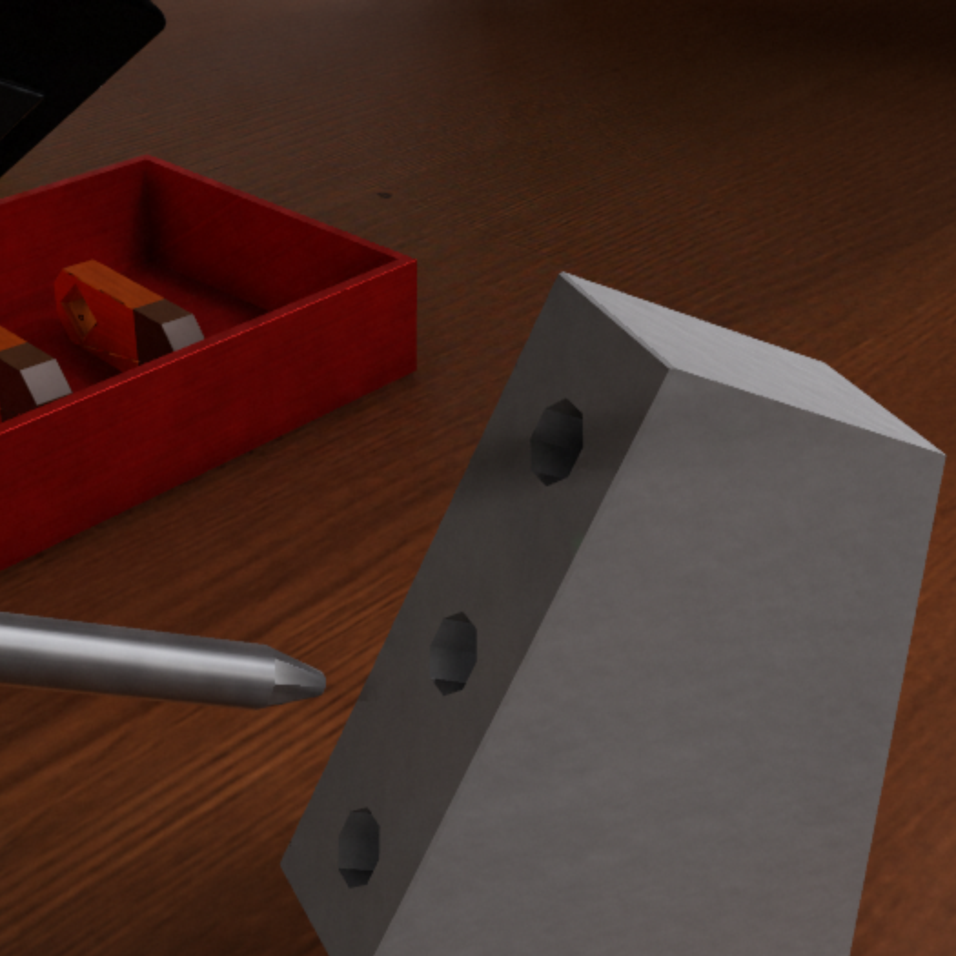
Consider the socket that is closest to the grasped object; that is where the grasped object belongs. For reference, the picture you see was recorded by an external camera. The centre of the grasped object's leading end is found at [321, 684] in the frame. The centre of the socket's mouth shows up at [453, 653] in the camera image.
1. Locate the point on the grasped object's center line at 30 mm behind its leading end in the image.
[53, 654]
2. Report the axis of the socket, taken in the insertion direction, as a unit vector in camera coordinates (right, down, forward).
[0.75, 0.16, 0.64]
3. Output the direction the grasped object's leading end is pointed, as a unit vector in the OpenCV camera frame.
[0.76, 0.13, 0.64]
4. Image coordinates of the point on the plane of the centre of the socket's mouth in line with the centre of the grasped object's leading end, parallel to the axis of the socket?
[419, 698]
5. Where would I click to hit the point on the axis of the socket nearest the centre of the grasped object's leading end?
[354, 637]
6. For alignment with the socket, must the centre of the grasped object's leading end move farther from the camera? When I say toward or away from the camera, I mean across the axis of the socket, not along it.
no
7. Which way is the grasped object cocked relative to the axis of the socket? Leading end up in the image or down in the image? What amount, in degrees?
up, 1°
